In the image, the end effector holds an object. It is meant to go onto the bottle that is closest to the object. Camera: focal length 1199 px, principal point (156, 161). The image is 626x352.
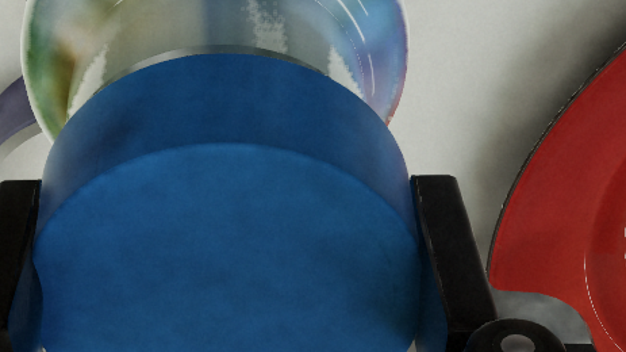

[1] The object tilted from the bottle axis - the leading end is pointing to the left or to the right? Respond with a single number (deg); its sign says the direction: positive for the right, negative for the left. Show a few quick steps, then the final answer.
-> Leading end at (223, 207)
20 mm back along its center line: (224, 293)
If it were straight, that would be at (227, 298)
The difference has a component of 3.3 px to the left
At about 6.71 px/mm, that's 3.3 / 6.71 = 0.5 mm
Its tail end leans asin(0.5 / 20) = 1° that way, so its leading end points to the right
Final answer: 1
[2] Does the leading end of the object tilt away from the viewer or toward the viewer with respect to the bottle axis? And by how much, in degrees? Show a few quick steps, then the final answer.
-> If it were straight, the object would be seen about 43° from end-on
It's seen about 40° from end-on
Its tail end leans 43 - 40 = 3° toward the viewer, so its leading end points away from the viewer
Final answer: 3 degrees away
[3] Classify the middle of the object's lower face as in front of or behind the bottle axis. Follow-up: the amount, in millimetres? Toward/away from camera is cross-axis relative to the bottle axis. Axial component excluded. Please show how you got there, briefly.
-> Leading end at (223, 207), bottle at (218, 173)
Gap along the axis ≈ 7.0 mm
Pushed straight on, it lands at (222, 179)
Its miss has a component of 5.7 px away from the viewer
Scale that way ≈ 4.51 px/mm
Offset = 5.7 / 4.51 = 1.3 mm
Final answer: 1.3 mm behind
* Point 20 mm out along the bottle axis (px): (221, 259)
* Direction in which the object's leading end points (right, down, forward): [0.04, -0.61, 0.79]
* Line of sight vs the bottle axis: 41 degrees
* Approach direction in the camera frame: [0.01, -0.65, 0.76]
